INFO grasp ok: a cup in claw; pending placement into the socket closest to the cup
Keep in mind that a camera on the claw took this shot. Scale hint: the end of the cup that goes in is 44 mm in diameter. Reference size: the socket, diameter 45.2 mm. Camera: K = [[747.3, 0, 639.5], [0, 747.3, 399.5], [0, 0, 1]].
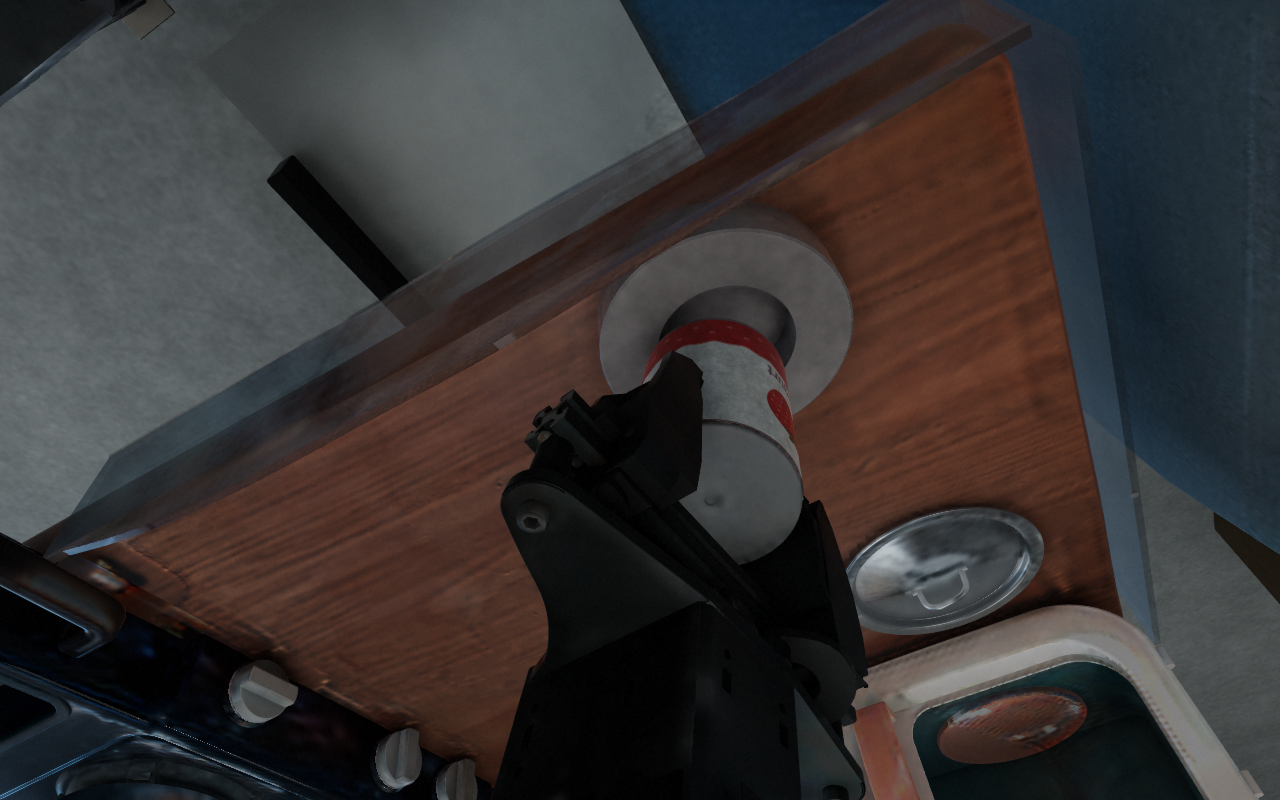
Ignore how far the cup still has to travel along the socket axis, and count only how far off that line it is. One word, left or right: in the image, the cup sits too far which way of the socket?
left

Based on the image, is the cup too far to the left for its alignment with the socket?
Yes

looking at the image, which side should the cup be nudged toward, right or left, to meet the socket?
right

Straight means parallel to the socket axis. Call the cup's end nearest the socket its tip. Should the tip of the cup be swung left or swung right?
It should be swung left.

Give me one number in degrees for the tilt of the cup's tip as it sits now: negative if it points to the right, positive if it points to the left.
-7.2°

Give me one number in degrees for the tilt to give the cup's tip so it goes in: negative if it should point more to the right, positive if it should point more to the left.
+7.2°

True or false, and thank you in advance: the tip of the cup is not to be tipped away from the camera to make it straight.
True
